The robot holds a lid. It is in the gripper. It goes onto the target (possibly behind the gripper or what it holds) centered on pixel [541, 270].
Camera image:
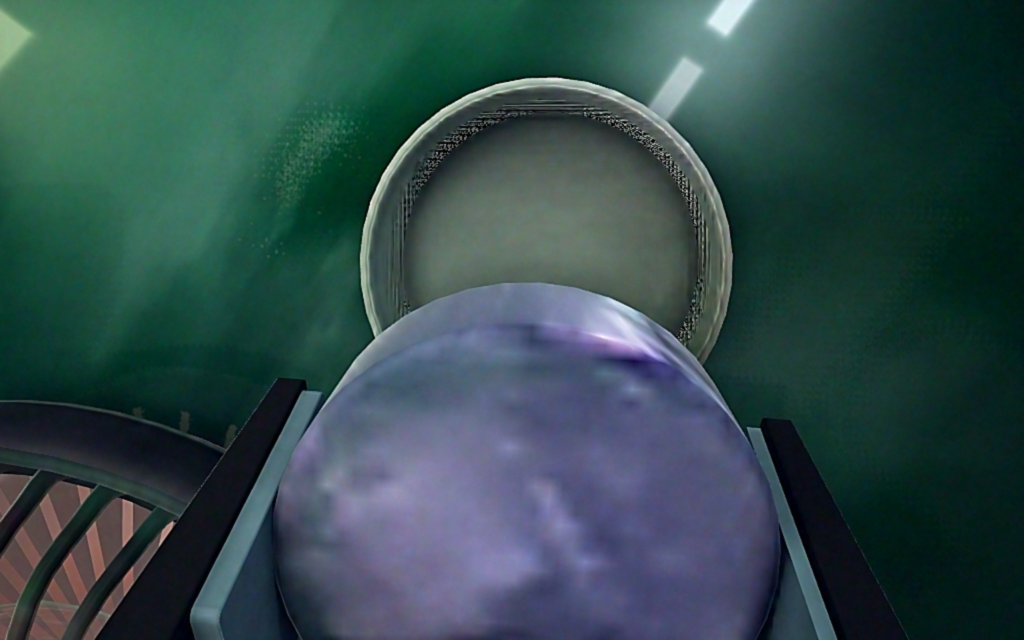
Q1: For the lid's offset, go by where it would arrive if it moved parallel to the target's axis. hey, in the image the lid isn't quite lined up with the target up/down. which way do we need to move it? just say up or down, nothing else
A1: up
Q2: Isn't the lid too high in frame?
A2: No
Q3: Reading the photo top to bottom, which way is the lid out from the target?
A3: Toward the bottom
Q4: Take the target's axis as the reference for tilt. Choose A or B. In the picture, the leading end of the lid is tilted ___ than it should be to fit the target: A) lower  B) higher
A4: B
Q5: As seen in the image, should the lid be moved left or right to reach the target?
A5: Right
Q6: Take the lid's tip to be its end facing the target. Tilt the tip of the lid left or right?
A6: Right
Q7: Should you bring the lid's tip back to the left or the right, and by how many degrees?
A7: The right, 4°
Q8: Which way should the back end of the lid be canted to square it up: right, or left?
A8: It should be canted left.
